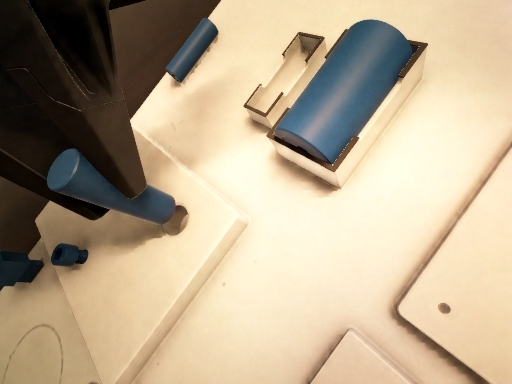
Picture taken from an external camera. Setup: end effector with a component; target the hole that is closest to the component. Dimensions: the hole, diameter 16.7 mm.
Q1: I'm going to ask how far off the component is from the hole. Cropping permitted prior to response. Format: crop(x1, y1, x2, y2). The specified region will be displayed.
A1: crop(20, 80, 250, 310)
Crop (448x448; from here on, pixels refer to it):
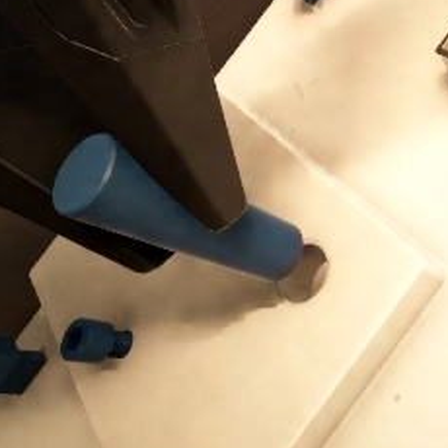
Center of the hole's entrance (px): (302, 272)
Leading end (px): (279, 252)
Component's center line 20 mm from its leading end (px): (216, 226)
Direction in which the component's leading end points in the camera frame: [0.41, 0.34, 0.84]
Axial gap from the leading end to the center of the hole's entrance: 11.8 mm
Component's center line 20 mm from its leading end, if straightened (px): (215, 227)
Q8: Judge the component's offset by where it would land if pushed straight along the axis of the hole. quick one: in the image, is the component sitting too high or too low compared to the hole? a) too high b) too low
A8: a
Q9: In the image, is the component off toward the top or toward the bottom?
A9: Top
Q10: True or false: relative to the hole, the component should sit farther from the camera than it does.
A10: True
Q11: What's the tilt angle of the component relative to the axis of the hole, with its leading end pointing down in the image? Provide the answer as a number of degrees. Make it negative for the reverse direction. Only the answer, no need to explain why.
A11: 1
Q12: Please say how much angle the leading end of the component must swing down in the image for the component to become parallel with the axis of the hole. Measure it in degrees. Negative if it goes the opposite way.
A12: -1
